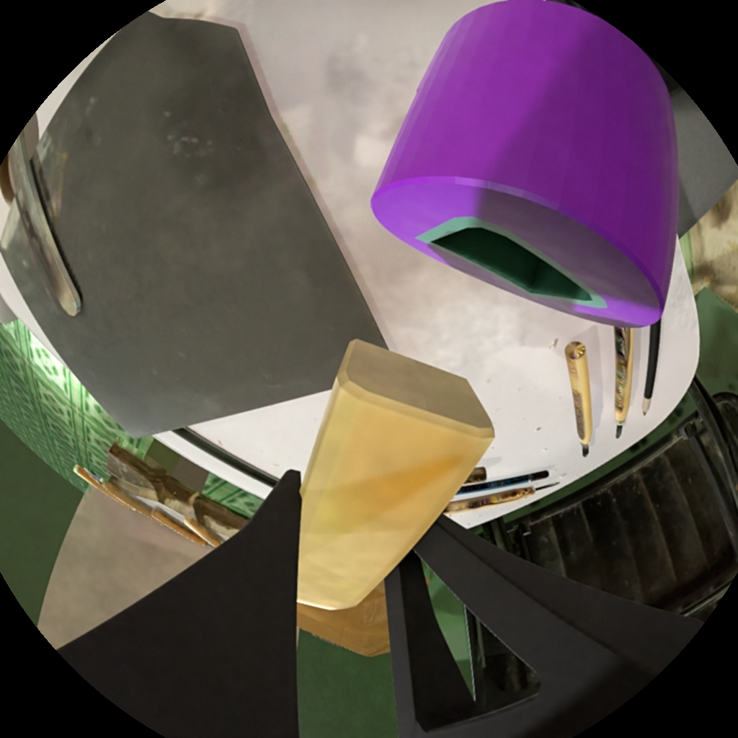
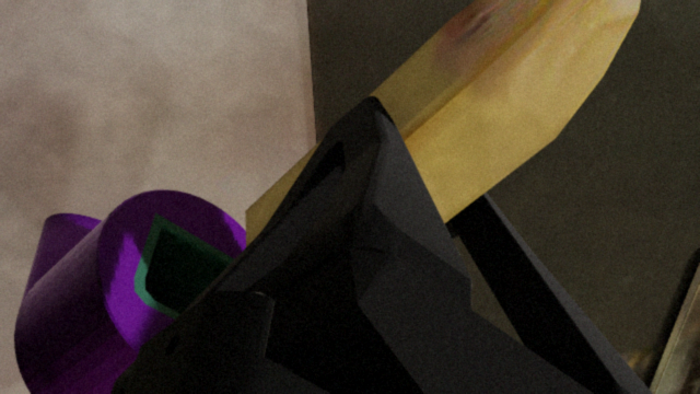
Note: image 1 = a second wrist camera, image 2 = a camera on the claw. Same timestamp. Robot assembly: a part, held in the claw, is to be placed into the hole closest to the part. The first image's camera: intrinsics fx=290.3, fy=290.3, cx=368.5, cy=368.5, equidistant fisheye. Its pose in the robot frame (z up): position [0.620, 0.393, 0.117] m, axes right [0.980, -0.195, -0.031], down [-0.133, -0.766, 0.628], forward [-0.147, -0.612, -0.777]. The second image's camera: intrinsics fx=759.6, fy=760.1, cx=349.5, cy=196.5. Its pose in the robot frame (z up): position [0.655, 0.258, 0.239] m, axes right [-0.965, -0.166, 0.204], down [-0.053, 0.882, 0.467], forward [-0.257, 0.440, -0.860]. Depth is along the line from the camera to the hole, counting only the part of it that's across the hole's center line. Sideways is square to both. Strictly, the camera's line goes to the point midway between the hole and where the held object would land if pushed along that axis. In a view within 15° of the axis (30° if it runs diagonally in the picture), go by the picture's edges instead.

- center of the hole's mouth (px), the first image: (513, 267)
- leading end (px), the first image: (419, 381)
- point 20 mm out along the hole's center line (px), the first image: (476, 365)
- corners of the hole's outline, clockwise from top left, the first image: (429, 241), (481, 222), (601, 303), (530, 293)
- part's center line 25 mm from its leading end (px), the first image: (370, 481)
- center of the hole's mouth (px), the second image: (196, 281)
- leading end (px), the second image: (286, 266)
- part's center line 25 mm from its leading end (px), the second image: (353, 210)
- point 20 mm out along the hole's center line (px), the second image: (241, 248)
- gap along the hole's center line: 25.7 mm
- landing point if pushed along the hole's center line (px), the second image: (227, 307)
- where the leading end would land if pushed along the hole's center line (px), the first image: (473, 240)
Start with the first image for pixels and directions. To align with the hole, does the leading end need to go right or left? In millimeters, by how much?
8.3 mm right
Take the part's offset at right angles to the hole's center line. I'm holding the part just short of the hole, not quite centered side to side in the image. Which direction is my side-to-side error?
Leftward.
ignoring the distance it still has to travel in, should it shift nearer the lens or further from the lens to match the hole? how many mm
further from the lens, 7.1 mm
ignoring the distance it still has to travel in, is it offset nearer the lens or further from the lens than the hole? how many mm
nearer the lens, 7.1 mm
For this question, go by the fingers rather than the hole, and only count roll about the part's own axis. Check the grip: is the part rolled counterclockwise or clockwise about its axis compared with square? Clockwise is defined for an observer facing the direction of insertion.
counterclockwise
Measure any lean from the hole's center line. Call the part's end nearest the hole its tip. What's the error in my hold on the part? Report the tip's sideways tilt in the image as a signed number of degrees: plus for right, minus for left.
3°
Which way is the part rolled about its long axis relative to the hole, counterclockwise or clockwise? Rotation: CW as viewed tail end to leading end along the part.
counterclockwise
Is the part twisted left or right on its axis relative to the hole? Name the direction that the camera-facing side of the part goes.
left
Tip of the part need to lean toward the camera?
No
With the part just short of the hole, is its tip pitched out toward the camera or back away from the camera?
Out toward the camera
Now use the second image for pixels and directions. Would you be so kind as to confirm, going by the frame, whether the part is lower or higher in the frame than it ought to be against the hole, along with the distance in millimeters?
Lower, 10.3 mm
